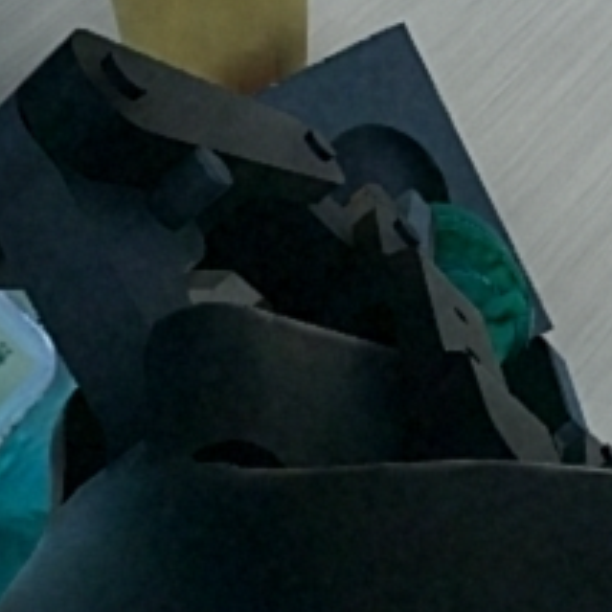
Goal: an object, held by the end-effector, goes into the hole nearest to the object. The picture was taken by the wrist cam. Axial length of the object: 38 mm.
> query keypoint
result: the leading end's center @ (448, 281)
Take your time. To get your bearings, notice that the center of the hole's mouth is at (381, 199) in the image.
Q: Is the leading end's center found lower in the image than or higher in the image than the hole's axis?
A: Lower
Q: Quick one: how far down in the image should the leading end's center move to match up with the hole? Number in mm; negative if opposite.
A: -12.6
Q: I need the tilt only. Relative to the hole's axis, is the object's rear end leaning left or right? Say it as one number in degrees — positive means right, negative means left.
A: -4.1
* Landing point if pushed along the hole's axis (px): (428, 248)
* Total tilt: 4.4 degrees
